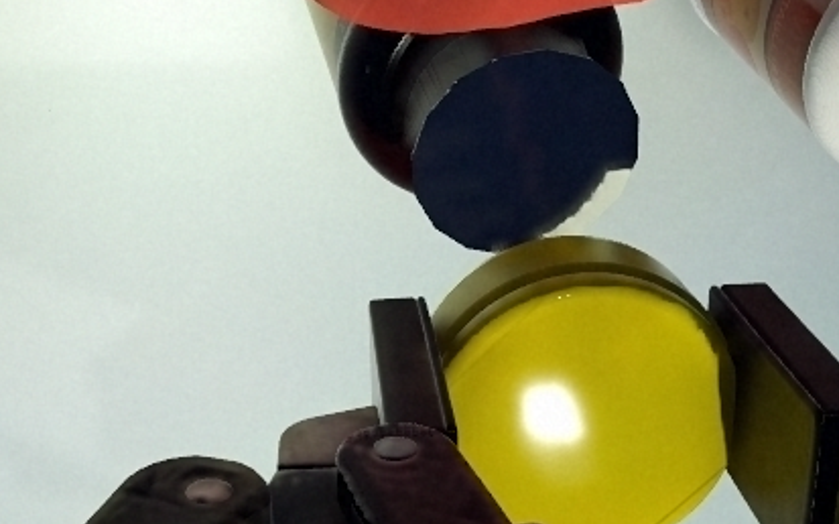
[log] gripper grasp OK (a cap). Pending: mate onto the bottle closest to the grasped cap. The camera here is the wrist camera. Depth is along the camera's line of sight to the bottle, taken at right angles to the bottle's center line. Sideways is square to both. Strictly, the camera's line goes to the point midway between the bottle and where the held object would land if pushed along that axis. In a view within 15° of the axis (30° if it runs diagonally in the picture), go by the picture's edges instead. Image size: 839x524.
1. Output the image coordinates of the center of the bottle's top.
[526, 157]
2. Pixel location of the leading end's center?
[560, 373]
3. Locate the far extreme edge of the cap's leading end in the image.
[618, 484]
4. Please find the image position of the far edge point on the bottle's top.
[567, 240]
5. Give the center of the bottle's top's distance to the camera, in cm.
20.1 cm
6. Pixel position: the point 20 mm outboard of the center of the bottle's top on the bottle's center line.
[565, 227]
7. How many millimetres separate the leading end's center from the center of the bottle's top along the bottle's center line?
38.4 mm
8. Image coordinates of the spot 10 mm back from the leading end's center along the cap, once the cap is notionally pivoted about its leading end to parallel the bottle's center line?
[584, 422]
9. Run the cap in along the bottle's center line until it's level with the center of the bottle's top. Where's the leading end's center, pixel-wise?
[489, 220]
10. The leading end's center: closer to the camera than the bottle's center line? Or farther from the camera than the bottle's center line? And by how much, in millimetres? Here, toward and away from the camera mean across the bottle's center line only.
7.5 mm farther
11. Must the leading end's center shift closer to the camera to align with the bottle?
Yes
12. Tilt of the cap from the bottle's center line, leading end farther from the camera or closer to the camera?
Farther
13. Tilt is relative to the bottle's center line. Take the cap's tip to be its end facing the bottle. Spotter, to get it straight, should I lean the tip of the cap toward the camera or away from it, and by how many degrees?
Toward the camera, 13°
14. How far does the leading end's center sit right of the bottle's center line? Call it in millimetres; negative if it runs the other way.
-9.5
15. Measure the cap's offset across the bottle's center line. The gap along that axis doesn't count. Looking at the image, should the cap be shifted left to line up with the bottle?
No
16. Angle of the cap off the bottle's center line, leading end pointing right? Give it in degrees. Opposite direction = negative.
0
